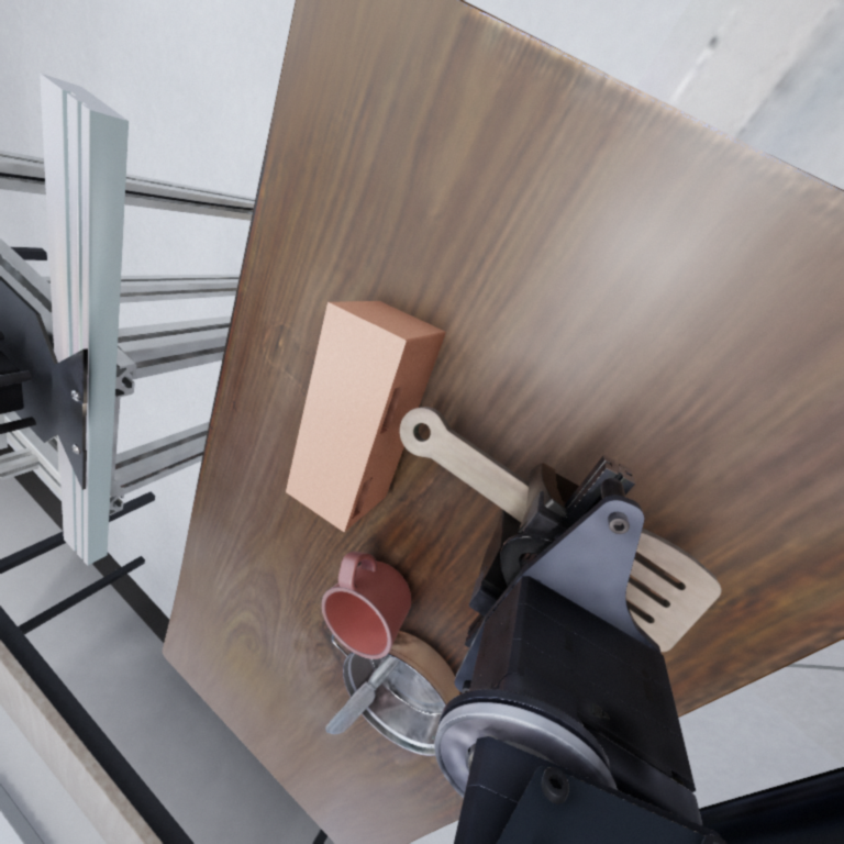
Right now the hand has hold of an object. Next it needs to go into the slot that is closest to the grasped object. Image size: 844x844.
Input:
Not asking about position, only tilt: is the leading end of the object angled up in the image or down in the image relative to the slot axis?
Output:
up

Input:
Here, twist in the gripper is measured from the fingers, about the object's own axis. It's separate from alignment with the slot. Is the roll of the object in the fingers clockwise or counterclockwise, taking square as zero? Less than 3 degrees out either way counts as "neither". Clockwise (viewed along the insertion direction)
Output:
clockwise
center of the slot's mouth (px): (391, 410)
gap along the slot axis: 7.5 mm
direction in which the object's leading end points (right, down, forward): [-0.79, -0.54, 0.29]
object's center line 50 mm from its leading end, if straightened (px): (489, 465)
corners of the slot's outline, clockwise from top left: (394, 388), (403, 385), (388, 429), (379, 434)

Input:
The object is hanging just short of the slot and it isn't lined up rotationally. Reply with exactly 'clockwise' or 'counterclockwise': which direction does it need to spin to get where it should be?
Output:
counterclockwise

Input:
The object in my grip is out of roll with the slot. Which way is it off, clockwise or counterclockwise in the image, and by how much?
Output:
Clockwise, by 11°.
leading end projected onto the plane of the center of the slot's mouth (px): (393, 411)

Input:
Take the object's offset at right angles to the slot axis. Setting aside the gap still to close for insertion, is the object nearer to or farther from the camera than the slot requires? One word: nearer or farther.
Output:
farther
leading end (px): (405, 418)
